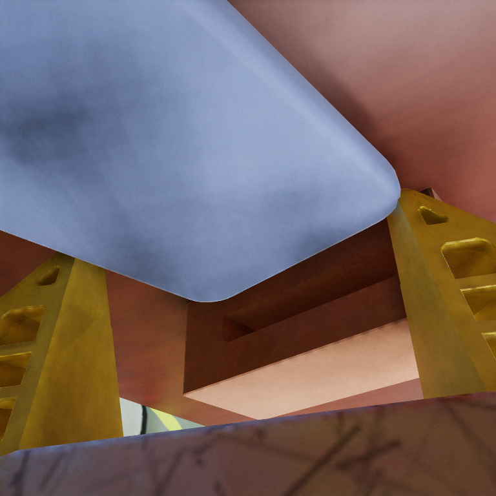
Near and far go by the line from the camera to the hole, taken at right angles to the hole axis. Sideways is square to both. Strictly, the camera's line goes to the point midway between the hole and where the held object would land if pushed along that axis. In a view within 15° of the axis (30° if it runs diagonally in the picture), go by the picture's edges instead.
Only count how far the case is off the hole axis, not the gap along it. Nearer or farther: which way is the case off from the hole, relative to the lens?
Nearer
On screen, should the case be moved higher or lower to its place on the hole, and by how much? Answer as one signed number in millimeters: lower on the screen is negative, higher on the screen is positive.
-12.3 mm
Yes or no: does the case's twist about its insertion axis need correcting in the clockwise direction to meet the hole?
Yes
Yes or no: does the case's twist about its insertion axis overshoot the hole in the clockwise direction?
No
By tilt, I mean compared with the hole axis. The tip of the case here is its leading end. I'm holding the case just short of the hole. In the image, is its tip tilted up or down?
Up
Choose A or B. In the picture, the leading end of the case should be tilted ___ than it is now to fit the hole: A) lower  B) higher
A
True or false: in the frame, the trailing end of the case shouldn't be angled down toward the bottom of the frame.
True
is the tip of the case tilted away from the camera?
yes
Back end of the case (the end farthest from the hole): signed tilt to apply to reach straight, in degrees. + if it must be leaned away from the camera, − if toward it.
3°
